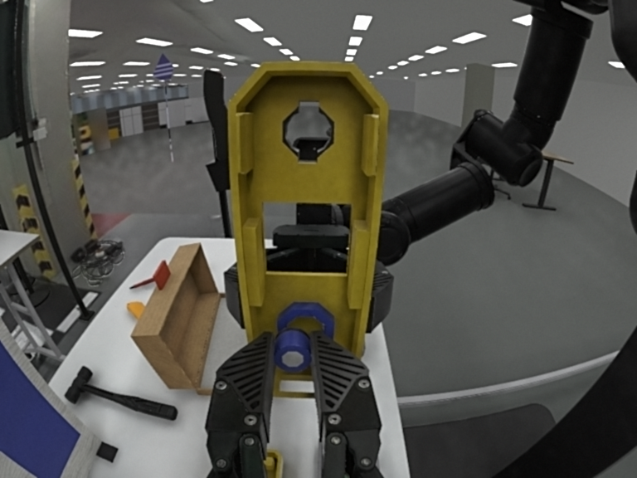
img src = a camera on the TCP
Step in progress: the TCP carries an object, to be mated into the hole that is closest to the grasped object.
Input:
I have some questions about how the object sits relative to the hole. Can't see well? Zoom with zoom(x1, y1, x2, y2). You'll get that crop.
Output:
zoom(240, 260, 360, 380)
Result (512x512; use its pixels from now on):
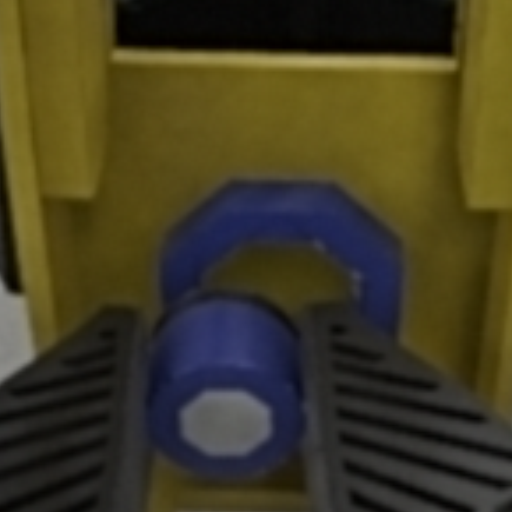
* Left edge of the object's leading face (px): [154, 333]
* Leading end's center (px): [224, 336]
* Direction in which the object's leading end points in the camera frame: [-0.08, -0.33, 0.94]
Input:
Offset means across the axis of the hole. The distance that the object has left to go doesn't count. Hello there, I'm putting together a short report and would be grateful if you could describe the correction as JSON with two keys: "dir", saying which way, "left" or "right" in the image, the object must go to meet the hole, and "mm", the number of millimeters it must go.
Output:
{"dir": "right", "mm": 8}
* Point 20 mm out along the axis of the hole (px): [275, 402]
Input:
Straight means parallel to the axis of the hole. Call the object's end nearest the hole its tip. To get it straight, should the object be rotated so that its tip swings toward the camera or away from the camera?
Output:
Toward the camera
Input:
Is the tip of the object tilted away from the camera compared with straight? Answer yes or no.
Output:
yes
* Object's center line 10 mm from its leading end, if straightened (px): [219, 382]
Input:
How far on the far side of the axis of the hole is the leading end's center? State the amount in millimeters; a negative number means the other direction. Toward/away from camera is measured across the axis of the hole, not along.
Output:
4
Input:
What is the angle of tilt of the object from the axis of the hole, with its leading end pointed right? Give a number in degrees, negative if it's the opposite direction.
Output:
-4
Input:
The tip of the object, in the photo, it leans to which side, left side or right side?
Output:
left
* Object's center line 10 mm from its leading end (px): [225, 379]
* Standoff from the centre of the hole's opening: 2 mm
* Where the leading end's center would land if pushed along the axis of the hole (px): [225, 325]
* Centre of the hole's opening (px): [279, 307]
